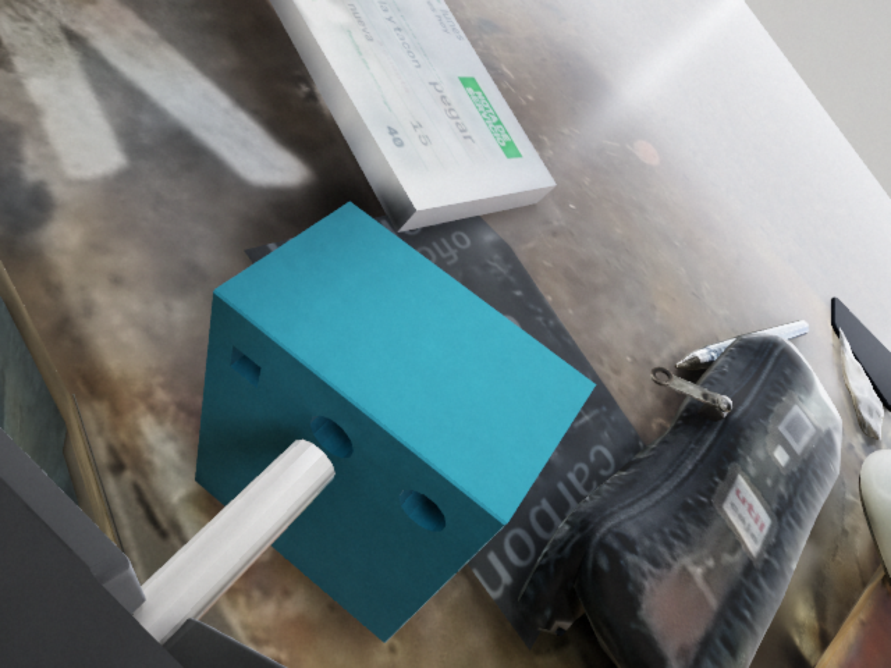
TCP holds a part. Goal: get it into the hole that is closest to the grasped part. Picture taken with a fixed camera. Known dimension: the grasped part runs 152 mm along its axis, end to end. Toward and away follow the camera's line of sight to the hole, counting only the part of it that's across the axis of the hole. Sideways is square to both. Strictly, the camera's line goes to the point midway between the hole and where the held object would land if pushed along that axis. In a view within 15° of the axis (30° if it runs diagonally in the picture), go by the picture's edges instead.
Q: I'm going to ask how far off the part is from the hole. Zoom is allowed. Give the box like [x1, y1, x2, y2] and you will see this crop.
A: [120, 300, 400, 580]
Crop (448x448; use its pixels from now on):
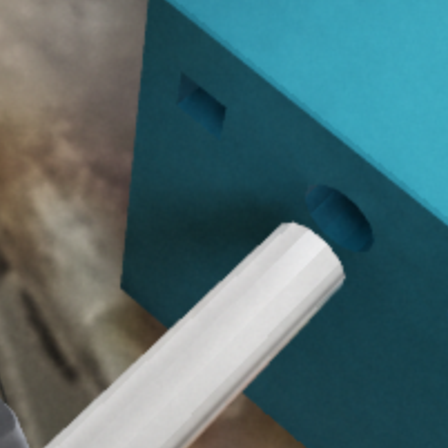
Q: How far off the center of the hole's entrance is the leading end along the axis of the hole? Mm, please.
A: 8 mm
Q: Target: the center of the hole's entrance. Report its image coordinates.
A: [339, 218]
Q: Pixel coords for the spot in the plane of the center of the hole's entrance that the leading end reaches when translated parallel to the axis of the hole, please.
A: [351, 214]
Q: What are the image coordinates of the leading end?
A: [311, 255]
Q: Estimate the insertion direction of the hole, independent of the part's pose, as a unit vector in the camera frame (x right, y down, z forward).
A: [0.53, -0.54, 0.66]
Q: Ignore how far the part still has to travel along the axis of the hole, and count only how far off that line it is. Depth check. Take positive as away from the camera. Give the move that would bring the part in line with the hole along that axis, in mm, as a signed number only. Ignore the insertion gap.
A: +3
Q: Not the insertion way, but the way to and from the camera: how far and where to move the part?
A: 3 mm farther from the camera
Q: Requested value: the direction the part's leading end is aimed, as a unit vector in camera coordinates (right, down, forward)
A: [0.54, -0.54, 0.65]
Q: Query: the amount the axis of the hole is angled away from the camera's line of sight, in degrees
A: 62°
